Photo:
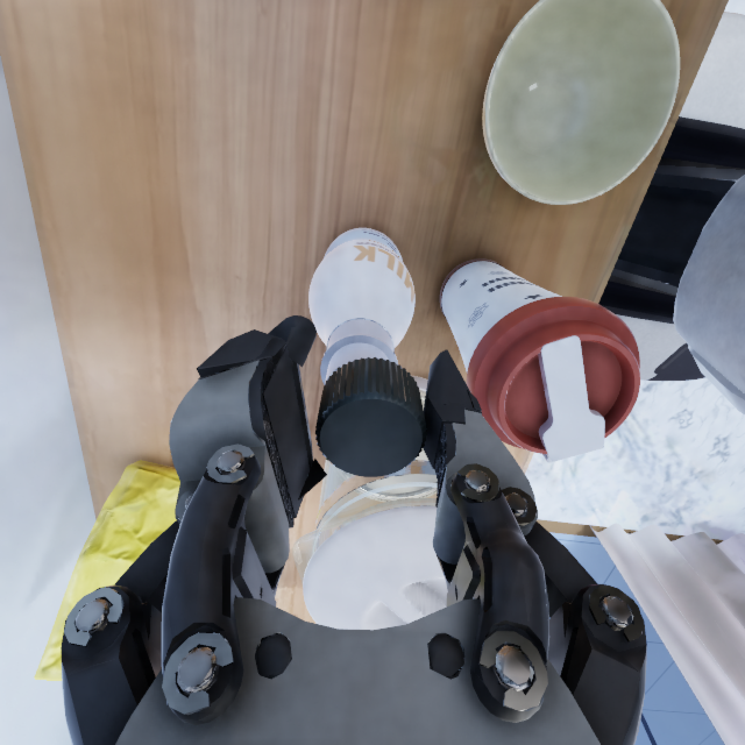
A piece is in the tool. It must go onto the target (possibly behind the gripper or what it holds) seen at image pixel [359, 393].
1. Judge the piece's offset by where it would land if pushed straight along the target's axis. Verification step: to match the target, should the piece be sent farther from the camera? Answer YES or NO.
YES
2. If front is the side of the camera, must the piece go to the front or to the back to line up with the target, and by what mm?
To the back, 8.0 mm.
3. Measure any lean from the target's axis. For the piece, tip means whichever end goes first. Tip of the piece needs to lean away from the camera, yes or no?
Yes
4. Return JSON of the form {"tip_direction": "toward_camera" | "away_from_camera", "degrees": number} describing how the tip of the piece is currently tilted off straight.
{"tip_direction": "toward_camera", "degrees": 5}
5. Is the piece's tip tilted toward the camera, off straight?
Yes.
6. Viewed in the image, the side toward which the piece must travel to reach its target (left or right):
Left
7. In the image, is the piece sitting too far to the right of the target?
Yes
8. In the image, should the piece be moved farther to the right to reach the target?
No
